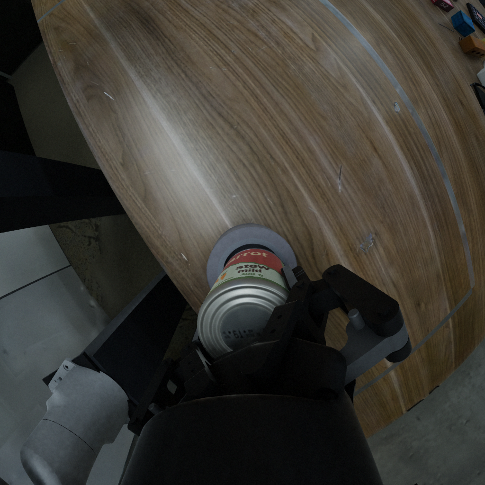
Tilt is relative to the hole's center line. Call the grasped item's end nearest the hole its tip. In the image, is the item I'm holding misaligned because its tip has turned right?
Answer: Yes
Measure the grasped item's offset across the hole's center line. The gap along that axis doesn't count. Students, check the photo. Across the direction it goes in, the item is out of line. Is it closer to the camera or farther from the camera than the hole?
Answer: Closer
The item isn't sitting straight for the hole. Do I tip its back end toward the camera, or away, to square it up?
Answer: Away
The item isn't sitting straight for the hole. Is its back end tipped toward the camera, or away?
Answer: Toward
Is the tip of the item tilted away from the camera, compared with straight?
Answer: Yes
